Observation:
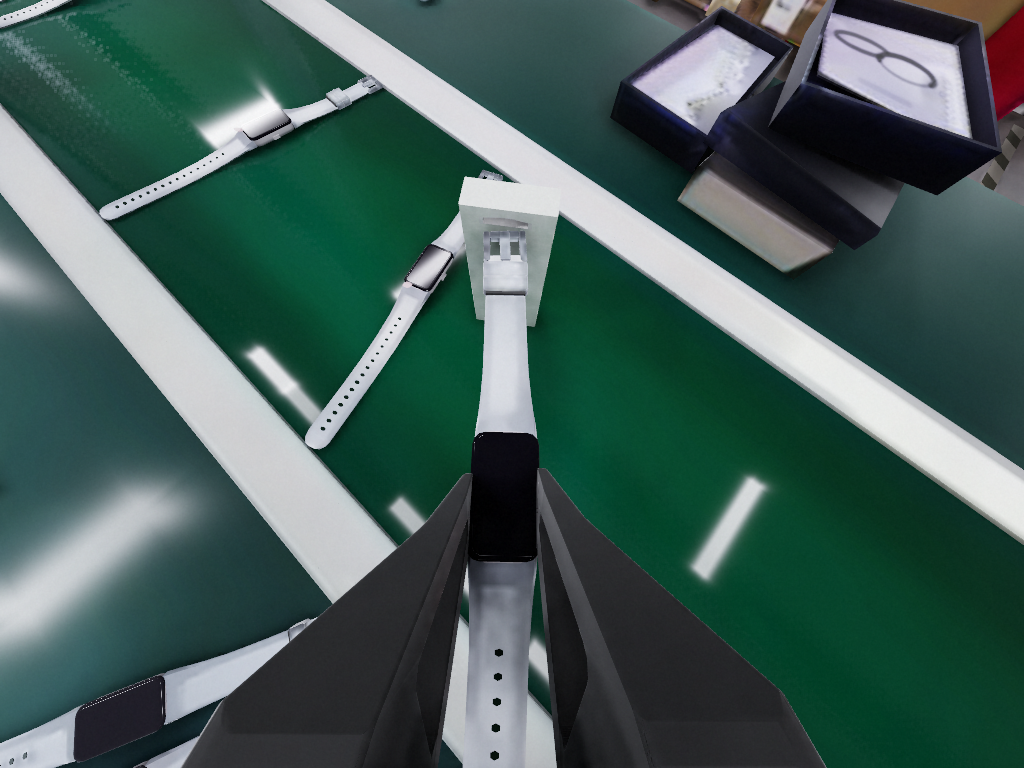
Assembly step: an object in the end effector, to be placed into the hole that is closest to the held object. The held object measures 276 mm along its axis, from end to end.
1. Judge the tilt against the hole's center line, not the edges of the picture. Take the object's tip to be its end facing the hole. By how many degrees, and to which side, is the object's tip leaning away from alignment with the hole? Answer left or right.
7 degrees, left
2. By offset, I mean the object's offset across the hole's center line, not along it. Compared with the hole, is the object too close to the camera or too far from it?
Too far
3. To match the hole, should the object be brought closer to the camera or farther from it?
Closer
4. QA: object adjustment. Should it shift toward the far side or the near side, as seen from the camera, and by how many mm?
Near side, 4 mm
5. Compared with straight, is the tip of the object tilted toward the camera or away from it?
The tip is tilted 2° away from the camera.
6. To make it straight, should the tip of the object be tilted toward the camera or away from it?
The tip should be tilted 2° toward the camera.
